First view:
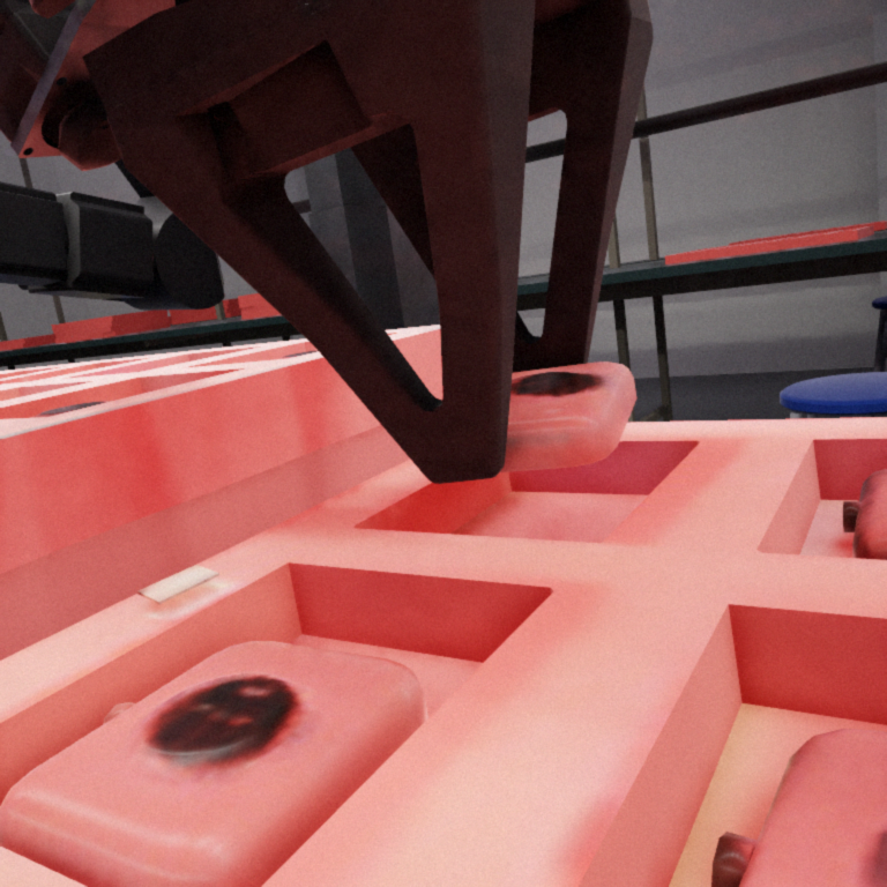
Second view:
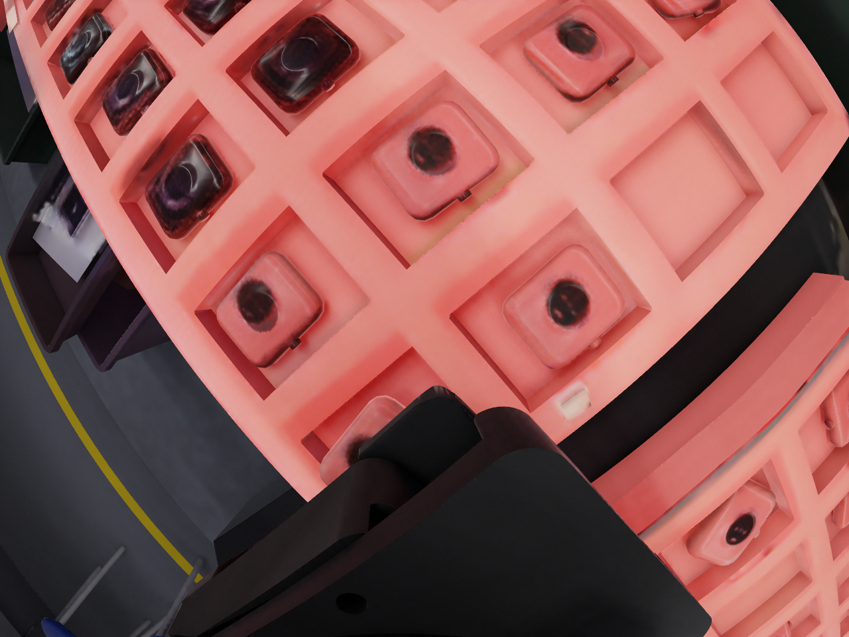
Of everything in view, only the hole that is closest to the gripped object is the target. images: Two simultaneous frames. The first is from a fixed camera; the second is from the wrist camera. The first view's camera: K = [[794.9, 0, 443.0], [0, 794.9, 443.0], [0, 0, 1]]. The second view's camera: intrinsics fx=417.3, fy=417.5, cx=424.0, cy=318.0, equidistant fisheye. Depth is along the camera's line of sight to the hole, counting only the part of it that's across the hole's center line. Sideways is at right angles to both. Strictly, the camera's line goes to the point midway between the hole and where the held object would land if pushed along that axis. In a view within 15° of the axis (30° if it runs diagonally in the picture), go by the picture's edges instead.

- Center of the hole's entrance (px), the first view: [540, 481]
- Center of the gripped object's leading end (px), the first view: [541, 434]
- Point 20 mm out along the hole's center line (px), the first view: [528, 381]
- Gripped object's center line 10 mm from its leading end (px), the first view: [532, 386]
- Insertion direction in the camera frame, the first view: [0.14, 0.97, 0.21]
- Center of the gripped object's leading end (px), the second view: [384, 457]
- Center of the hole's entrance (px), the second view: [393, 442]
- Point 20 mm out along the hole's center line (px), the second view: [384, 466]
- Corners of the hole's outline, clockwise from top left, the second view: [298, 440], [411, 345], [496, 439], [378, 522]
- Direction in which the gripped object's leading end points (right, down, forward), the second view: [-0.01, -0.07, 1.00]
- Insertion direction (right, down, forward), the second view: [0.08, -0.13, 0.99]
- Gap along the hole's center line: 8.7 mm
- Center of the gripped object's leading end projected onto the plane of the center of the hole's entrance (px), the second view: [387, 447]
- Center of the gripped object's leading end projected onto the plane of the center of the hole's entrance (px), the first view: [546, 476]

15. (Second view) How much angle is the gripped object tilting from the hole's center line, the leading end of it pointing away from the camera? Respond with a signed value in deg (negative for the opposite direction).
5

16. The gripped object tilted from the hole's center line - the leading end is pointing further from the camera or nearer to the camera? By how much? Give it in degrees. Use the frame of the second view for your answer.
Further, 5 deg

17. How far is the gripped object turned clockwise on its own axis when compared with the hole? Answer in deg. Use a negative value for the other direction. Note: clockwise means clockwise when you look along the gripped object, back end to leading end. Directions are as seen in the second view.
-10

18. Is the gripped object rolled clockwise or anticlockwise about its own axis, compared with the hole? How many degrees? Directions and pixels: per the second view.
Anticlockwise, 10 deg

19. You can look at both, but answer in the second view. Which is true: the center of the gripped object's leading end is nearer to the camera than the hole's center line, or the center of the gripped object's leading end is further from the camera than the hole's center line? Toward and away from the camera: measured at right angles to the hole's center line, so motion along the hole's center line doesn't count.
Further

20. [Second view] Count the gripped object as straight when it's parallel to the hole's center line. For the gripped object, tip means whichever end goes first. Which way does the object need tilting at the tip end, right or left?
Right

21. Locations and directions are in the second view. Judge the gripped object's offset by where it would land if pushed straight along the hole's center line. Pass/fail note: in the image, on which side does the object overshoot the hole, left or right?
Left
